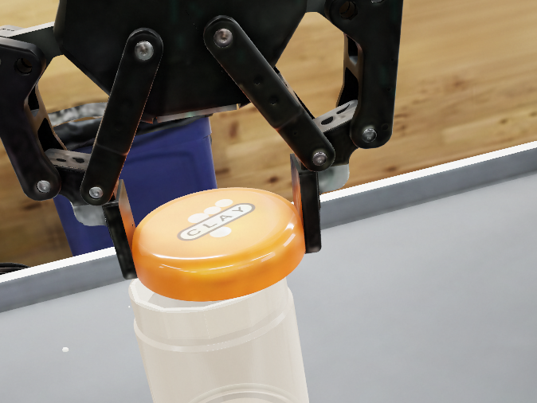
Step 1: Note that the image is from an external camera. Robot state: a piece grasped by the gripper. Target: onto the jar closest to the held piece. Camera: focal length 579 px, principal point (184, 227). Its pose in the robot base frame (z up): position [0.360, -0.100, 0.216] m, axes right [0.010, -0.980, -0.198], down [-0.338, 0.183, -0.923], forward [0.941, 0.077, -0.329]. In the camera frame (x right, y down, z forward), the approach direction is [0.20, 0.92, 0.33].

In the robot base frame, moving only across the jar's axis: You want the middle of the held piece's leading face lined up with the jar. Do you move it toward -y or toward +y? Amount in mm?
7.8 mm +y
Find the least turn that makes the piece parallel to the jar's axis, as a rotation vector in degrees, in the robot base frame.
[-2, 8, 0]
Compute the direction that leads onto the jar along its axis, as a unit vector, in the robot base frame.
[0.00, 0.00, -1.00]
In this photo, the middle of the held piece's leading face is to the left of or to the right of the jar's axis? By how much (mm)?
7.9 mm right
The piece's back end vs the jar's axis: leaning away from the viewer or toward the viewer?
Toward
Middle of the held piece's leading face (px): (219, 252)
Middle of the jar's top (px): (204, 272)
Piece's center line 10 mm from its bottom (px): (215, 232)
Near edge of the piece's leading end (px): (229, 300)
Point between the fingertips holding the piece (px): (221, 269)
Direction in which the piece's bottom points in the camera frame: [0.17, 0.87, 0.45]
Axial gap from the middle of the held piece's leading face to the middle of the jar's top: 7.4 mm
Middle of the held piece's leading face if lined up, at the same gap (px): (201, 257)
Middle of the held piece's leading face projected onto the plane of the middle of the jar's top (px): (222, 268)
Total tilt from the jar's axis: 8°
